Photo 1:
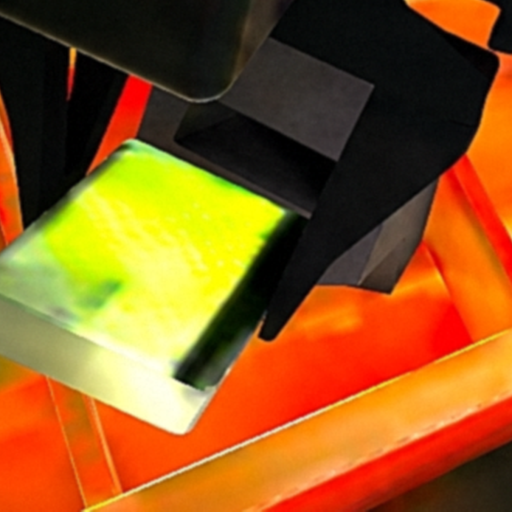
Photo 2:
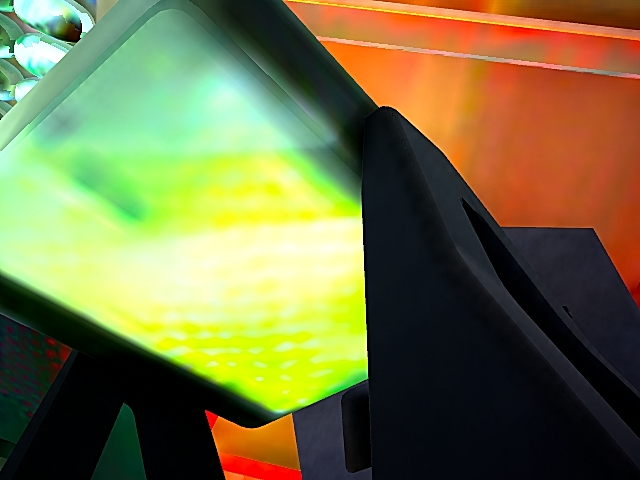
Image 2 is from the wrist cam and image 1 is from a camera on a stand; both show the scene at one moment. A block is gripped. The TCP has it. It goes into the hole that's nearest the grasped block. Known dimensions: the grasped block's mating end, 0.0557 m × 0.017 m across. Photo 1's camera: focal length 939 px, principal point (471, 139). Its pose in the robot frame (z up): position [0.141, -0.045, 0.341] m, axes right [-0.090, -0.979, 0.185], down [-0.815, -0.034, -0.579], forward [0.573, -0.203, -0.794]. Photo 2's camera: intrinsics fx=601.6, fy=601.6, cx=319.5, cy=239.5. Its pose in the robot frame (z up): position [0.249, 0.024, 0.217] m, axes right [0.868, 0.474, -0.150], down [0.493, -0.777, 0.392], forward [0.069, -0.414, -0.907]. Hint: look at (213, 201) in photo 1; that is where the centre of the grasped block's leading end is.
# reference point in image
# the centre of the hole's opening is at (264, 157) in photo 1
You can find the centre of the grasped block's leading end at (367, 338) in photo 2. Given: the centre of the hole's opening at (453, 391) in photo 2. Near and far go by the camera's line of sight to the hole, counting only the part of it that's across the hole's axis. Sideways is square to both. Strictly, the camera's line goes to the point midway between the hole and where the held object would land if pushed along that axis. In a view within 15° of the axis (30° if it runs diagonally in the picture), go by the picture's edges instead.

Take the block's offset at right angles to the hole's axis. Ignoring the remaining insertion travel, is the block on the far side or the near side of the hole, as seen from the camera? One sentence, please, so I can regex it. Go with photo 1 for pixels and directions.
It is on the near side.

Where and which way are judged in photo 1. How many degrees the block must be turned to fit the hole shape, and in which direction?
2.0° counterclockwise

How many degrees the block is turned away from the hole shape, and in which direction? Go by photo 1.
2.0° clockwise
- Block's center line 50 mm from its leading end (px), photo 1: (111, 318)
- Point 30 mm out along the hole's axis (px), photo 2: (398, 347)
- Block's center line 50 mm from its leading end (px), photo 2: (137, 170)
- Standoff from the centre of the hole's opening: 34.5 mm
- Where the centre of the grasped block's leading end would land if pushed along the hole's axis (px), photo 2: (436, 390)
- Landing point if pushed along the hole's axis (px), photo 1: (272, 167)

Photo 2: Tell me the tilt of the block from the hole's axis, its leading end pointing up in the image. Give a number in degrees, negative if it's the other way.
-8.6

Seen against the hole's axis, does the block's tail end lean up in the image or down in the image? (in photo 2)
Up

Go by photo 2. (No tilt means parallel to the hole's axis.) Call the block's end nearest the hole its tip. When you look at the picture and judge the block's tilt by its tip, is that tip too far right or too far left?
The tip is too far right.
